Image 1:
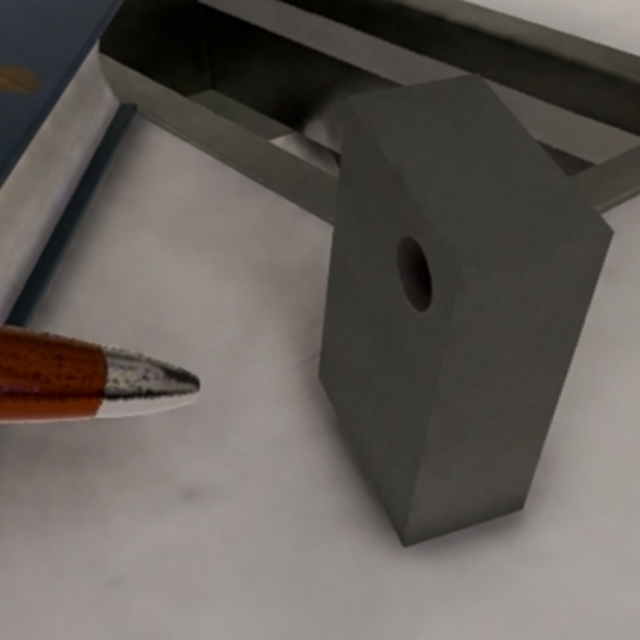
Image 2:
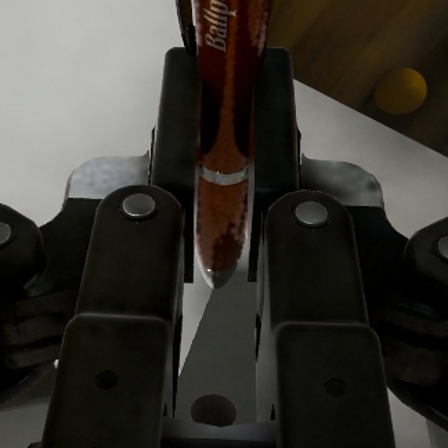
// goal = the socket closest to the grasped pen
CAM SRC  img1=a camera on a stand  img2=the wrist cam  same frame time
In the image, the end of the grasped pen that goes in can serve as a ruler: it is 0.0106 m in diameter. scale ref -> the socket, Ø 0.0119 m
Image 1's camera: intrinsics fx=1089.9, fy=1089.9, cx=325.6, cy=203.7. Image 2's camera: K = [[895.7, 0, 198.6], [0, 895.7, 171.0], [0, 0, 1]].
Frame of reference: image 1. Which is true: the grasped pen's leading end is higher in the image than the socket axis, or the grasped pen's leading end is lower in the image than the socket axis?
lower
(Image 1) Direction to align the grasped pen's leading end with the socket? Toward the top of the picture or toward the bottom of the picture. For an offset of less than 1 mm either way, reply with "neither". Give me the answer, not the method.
up
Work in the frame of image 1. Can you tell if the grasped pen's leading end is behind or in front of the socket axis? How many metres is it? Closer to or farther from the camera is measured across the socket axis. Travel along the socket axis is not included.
0.0047 m behind
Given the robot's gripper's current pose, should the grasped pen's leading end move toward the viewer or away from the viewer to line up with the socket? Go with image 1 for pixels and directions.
toward
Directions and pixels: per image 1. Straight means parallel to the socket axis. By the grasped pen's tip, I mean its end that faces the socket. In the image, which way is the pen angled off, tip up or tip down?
Tip down
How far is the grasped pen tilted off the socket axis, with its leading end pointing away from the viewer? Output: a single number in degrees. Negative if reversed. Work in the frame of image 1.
+14
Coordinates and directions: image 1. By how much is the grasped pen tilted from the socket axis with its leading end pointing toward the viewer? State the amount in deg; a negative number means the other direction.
-14
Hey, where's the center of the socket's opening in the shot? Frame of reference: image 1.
(414, 273)
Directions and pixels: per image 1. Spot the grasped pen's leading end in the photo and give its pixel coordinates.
(195, 388)
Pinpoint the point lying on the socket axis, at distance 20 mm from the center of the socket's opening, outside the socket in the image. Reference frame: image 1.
(289, 303)
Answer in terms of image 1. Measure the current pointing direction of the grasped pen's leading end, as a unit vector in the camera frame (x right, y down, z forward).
[0.86, 0.15, 0.49]
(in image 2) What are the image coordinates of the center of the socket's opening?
(213, 412)
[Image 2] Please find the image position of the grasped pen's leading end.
(216, 282)
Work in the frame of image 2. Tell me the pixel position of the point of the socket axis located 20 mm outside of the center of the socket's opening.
(218, 356)
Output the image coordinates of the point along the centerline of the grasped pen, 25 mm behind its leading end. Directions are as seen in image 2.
(220, 231)
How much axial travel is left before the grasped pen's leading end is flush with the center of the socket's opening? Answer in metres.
0.0351 m
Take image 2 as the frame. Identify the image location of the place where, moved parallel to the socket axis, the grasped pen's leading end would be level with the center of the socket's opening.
(208, 383)
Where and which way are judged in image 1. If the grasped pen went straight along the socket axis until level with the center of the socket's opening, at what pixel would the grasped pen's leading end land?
(416, 332)
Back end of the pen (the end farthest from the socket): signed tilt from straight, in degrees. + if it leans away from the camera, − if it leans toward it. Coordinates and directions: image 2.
-22°
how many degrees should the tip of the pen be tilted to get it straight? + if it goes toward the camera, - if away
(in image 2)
+22°
